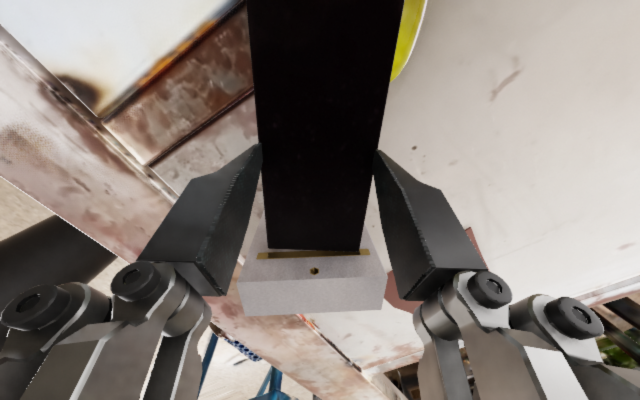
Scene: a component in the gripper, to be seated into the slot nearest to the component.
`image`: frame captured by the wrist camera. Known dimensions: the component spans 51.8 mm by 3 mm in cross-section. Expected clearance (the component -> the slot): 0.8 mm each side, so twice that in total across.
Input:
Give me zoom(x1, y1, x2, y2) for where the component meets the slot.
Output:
zoom(140, 0, 480, 340)
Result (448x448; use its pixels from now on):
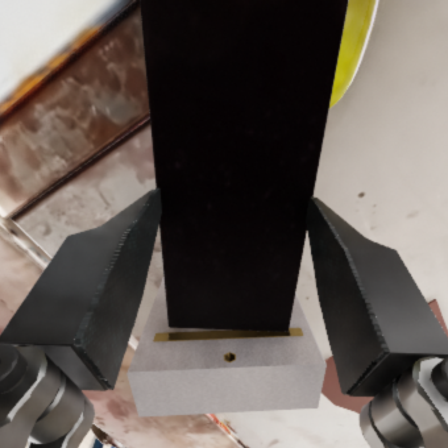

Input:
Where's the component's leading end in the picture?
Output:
(228, 328)

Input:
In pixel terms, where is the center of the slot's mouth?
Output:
(229, 334)

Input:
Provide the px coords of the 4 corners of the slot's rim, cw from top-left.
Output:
(168, 333), (288, 328), (290, 335), (166, 340)

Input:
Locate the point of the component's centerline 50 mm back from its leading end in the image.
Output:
(234, 217)

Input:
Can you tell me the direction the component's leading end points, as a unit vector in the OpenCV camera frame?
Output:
[-0.05, 0.88, 0.47]

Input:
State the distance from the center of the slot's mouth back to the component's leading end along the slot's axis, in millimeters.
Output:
2.8 mm

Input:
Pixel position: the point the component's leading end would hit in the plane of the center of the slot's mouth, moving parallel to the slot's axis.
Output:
(229, 333)

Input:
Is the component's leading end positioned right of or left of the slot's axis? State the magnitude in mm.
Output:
0.0 mm

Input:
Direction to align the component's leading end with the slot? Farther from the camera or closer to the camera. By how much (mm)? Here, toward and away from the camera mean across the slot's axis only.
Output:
Closer, 0.9 mm

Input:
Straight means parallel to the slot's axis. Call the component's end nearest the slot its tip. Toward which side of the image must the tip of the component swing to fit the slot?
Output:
Right

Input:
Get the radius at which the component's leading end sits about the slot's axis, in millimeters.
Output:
0.9 mm

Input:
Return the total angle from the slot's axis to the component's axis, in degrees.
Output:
3.4 deg
